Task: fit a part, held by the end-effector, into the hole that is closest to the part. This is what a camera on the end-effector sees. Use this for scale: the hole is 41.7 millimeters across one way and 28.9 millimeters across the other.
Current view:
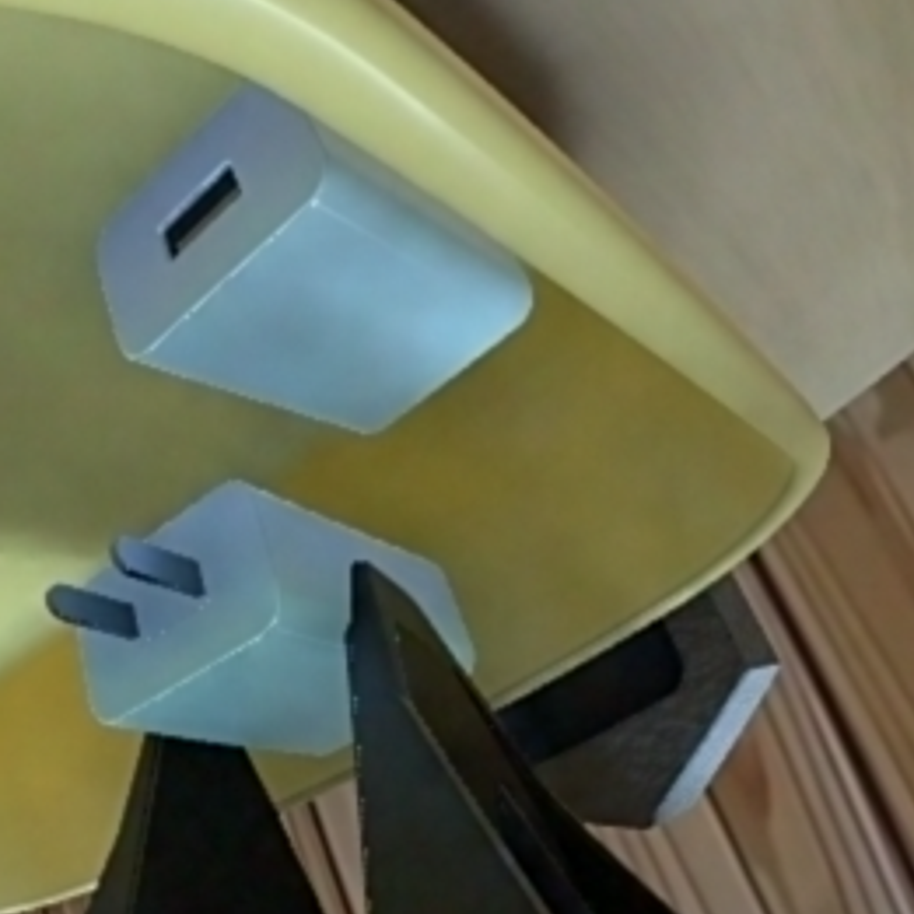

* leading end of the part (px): (372, 660)
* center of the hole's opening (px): (571, 668)
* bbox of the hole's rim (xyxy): [462, 551, 693, 776]
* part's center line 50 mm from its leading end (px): (152, 601)
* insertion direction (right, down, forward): [0.64, 0.29, 0.71]
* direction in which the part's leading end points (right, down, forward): [0.62, 0.42, 0.66]
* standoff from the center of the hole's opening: 44.9 mm
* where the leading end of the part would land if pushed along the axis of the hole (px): (501, 657)
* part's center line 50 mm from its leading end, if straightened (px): (143, 654)
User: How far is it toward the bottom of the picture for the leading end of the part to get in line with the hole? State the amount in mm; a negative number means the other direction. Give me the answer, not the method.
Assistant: 3.0
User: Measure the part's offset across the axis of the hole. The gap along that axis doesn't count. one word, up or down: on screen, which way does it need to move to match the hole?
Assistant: down
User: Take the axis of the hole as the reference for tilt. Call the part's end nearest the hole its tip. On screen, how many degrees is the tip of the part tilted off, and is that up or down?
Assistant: 8.1°, down
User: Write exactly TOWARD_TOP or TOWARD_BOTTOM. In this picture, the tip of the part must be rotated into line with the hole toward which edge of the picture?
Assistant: TOWARD_TOP
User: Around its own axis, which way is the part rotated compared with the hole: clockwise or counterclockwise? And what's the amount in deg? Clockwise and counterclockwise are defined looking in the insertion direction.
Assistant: counterclockwise, 1.6 degrees
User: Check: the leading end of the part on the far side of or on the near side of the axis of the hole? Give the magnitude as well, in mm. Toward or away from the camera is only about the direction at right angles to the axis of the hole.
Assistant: far side, 15.6 mm
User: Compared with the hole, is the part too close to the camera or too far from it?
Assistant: Too far
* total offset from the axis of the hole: 15.9 mm
